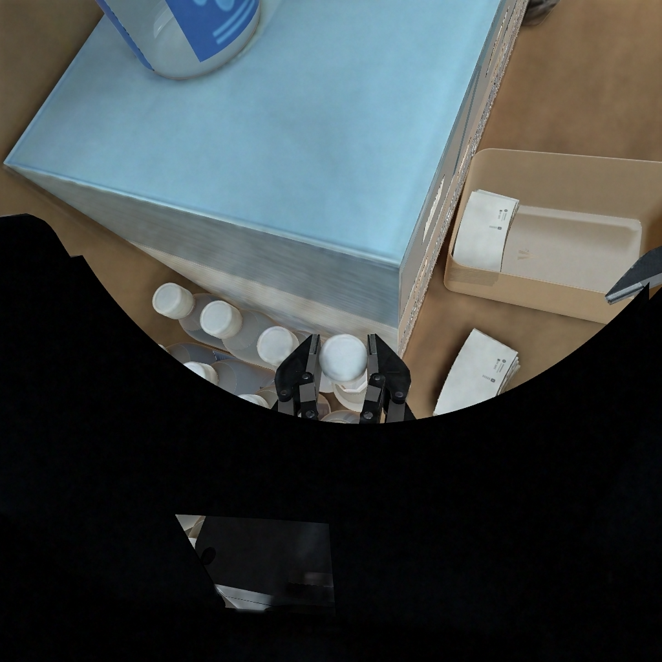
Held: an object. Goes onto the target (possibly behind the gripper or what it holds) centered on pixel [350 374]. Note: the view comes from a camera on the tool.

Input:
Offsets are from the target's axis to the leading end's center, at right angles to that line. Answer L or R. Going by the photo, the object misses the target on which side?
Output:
L
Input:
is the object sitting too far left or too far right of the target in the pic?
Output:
too far left
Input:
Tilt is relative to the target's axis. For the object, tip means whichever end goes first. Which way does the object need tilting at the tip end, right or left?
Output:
Right
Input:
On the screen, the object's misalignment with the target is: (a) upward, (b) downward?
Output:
(a) upward
